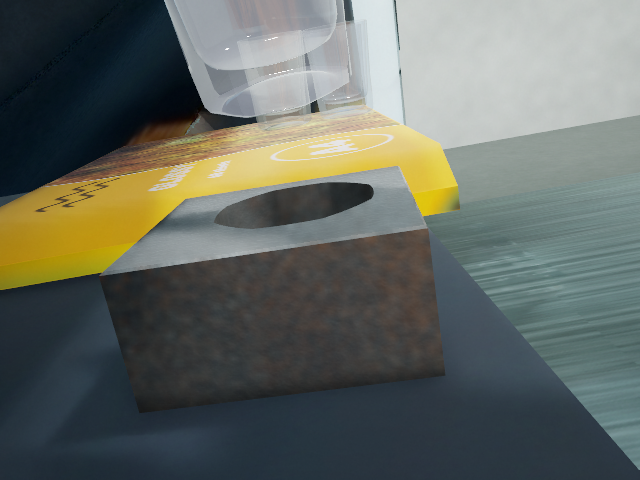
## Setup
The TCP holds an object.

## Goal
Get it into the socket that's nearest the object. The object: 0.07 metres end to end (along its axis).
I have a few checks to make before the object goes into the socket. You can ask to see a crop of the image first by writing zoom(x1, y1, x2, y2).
zoom(200, 0, 540, 340)
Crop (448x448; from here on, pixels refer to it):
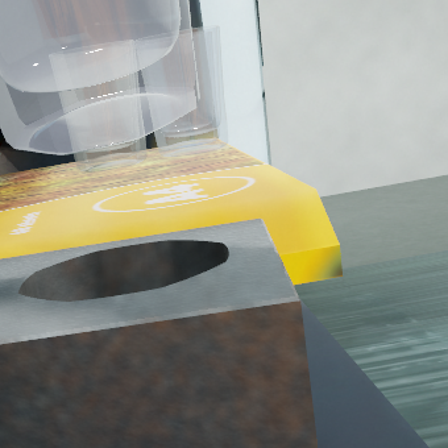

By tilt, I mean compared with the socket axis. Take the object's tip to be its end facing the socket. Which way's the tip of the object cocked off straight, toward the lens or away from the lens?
Away

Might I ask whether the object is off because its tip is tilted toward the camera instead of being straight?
No

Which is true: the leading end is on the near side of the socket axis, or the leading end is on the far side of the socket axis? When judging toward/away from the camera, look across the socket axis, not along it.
far side

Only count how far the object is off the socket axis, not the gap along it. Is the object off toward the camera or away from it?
away

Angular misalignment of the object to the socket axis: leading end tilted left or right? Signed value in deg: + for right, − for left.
+4

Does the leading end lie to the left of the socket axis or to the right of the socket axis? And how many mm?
right, 2 mm

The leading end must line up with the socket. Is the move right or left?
left
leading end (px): (107, 121)
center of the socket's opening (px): (124, 267)
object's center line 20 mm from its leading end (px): (82, 24)
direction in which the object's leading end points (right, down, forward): [0.22, 0.84, 0.50]
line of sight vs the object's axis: 75°
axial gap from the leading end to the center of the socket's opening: 30 mm
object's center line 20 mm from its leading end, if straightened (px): (89, 22)
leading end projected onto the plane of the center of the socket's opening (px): (132, 258)
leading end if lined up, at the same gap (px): (98, 124)
